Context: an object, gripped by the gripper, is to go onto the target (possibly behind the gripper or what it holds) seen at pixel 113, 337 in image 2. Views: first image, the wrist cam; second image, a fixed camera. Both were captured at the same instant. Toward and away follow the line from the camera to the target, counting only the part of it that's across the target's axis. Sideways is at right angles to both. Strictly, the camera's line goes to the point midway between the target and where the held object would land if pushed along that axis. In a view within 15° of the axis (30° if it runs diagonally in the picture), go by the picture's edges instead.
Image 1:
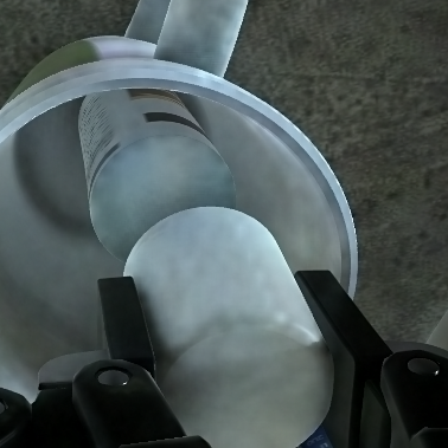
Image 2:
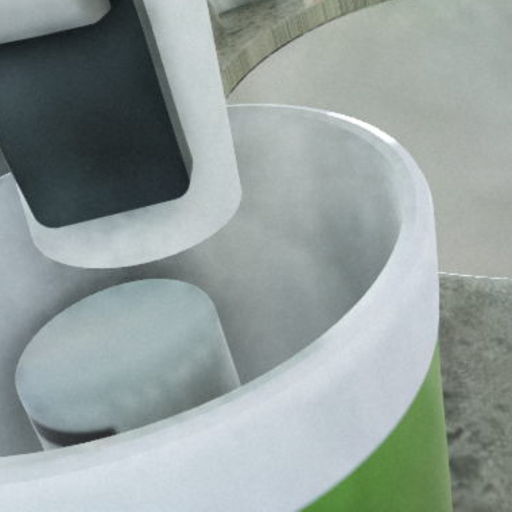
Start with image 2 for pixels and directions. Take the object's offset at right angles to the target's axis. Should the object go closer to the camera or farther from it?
Closer
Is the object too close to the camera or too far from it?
Too far
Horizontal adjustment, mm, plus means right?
-10.9 mm
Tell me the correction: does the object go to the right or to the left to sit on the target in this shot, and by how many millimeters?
To the left, 10.9 millimeters
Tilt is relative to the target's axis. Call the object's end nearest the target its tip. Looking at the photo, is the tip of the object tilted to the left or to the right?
To the left.
